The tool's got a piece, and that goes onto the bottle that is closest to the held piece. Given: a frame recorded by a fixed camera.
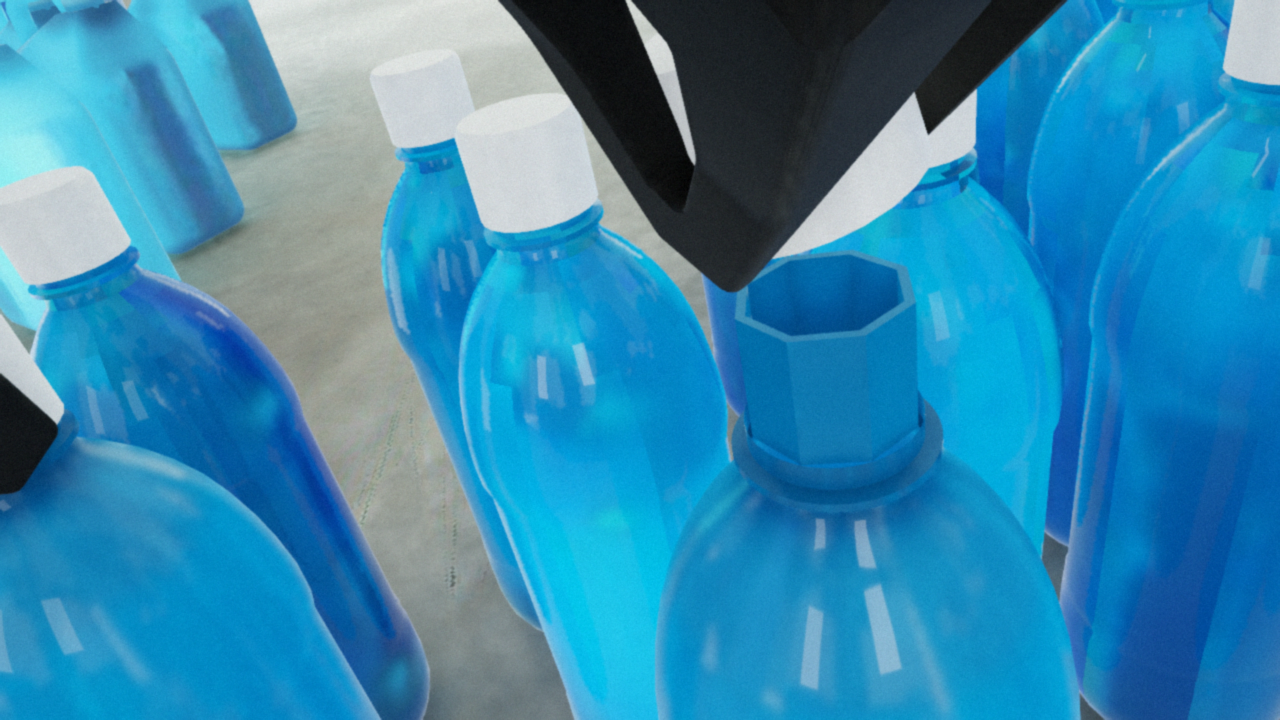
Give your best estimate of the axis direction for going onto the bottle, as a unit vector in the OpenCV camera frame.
[0.19, 0.82, 0.53]

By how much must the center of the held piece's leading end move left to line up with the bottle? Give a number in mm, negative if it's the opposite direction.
-0.4

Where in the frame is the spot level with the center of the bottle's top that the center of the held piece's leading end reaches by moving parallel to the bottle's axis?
(819, 293)

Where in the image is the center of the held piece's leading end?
(810, 190)

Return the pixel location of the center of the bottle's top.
(821, 292)

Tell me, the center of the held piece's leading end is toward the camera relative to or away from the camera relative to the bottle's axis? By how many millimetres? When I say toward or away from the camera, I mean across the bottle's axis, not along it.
Toward, 0.1 mm

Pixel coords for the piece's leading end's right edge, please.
(931, 144)

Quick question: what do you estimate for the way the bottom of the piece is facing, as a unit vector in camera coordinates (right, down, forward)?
[0.44, 0.75, 0.49]

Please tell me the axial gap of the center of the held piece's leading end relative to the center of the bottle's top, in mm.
15.3 mm
